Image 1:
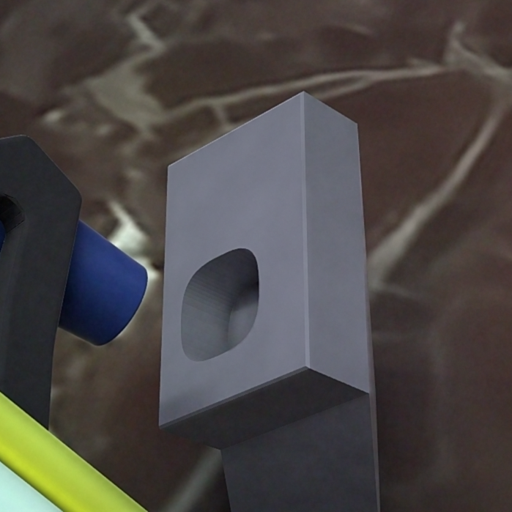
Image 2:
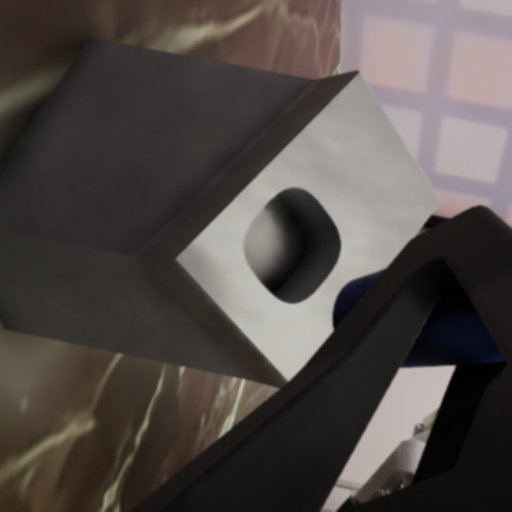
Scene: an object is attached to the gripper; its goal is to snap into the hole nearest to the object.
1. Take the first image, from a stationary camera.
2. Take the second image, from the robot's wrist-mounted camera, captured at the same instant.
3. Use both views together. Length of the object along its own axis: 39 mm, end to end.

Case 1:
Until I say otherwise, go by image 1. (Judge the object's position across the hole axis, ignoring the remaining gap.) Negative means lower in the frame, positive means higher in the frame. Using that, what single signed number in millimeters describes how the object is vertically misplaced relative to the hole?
-7 mm
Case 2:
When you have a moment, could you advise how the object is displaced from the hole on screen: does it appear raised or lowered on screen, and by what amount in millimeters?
Lowered, 7 mm
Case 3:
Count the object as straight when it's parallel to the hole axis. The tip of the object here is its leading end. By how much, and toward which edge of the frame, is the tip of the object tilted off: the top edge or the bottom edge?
8° toward the bottom edge
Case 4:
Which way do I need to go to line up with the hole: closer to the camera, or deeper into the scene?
Deeper into the scene.
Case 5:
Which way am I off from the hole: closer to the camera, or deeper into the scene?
Closer to the camera.
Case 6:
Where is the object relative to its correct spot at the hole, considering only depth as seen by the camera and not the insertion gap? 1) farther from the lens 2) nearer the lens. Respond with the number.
2
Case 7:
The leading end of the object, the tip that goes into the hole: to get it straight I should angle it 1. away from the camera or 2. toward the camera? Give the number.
1
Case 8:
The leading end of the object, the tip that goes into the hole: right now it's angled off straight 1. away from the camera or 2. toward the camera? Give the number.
2
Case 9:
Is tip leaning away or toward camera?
toward
